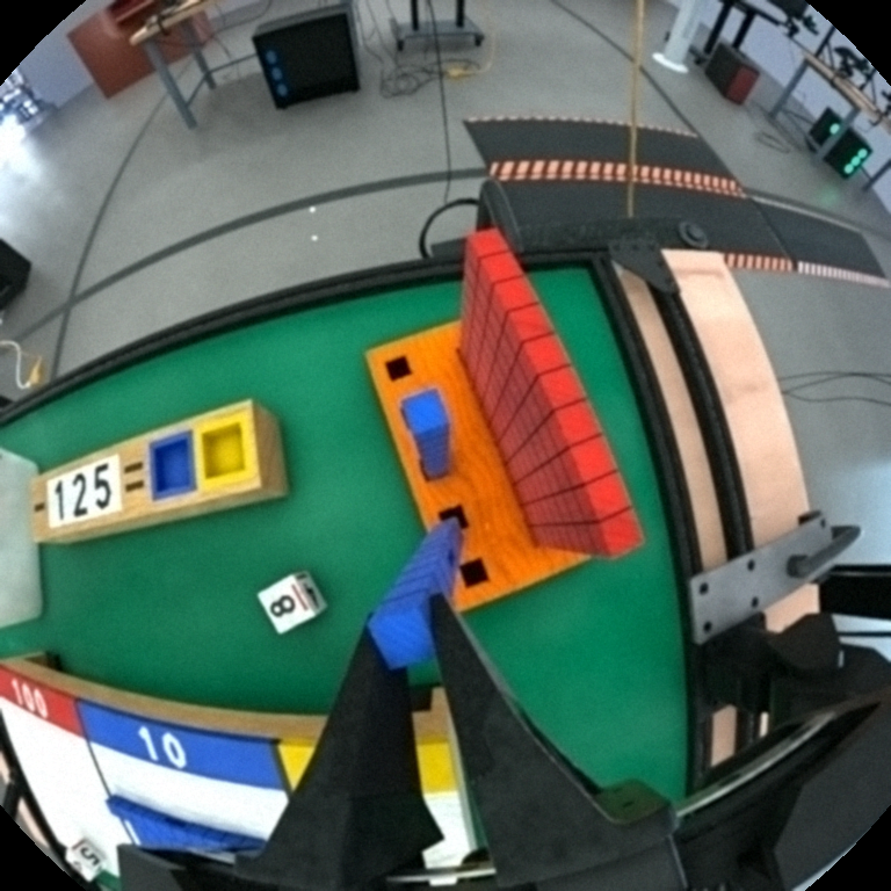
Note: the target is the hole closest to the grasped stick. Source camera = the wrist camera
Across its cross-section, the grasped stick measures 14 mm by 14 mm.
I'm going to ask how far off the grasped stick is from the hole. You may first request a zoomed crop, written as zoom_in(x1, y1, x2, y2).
zoom_in(400, 480, 520, 600)
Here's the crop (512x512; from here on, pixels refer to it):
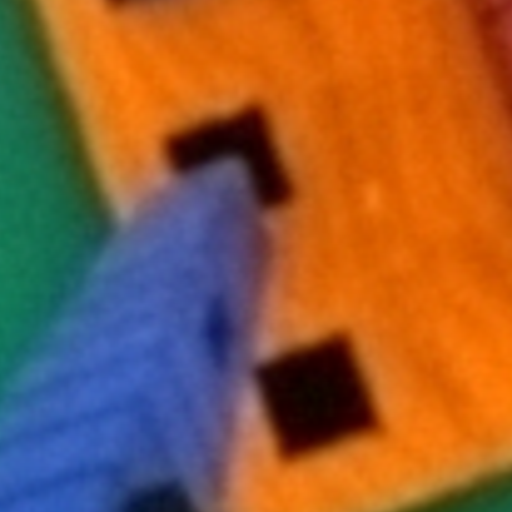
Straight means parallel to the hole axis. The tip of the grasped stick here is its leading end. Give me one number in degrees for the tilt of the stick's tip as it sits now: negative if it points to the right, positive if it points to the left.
-5°
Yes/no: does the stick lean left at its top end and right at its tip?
yes
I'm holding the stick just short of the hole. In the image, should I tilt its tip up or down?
Down
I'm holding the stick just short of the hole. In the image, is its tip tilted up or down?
Up
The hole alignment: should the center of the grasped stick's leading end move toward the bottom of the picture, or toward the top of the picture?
Up
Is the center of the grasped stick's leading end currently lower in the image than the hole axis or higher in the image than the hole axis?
Lower
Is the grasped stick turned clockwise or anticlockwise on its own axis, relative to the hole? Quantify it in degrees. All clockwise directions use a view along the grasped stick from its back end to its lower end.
1 degree anticlockwise
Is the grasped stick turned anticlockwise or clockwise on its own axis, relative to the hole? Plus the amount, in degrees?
1 degree anticlockwise
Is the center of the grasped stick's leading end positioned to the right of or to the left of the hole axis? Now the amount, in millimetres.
3 mm left
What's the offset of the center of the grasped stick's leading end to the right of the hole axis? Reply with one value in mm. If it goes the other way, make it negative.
-3
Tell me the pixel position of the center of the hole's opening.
[229, 168]
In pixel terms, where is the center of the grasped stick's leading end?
[210, 219]
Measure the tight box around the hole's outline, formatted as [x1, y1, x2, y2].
[157, 96, 302, 240]
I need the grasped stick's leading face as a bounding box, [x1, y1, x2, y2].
[143, 154, 276, 283]
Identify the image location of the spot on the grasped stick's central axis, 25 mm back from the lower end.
[194, 259]
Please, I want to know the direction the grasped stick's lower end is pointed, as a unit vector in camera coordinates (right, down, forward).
[0.09, 0.02, 1.00]
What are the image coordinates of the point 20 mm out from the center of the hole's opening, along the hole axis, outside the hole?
[232, 165]
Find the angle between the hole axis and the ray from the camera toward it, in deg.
2
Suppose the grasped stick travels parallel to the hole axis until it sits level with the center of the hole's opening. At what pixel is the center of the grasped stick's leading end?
[209, 218]
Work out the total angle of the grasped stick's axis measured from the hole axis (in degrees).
12
